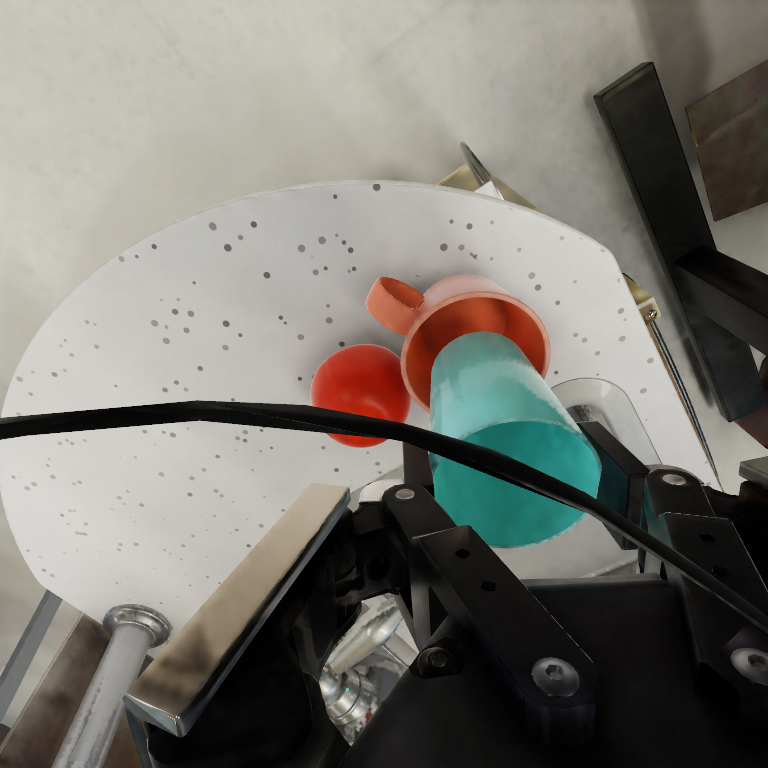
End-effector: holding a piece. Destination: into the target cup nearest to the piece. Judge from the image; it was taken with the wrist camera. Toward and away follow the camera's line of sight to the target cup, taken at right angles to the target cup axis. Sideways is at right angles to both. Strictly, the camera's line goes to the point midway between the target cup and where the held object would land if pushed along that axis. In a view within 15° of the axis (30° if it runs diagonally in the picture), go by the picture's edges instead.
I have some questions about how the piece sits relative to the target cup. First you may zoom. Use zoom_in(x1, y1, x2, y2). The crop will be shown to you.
zoom_in(350, 230, 680, 560)
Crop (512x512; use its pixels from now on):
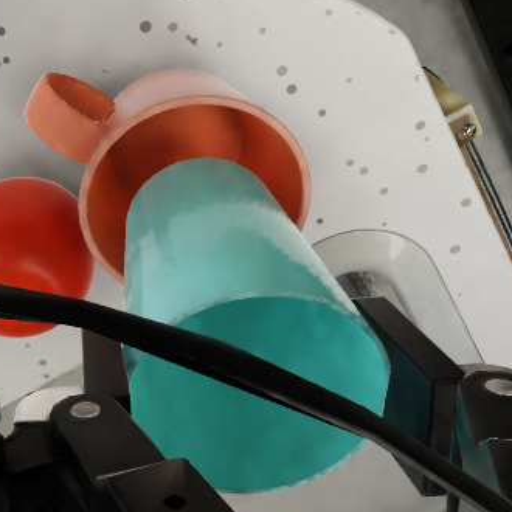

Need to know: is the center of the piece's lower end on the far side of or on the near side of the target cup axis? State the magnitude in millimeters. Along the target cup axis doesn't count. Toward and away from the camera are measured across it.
far side, 3.6 mm
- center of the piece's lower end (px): [199, 222]
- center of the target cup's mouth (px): [194, 206]
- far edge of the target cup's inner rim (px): [221, 290]
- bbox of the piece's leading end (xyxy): [125, 155, 274, 283]
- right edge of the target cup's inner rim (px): [301, 173]
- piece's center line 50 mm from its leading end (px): [237, 348]
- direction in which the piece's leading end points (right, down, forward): [0.01, -0.52, 0.86]
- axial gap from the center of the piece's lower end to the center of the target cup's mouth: 2.0 mm
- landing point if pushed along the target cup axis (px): [198, 218]
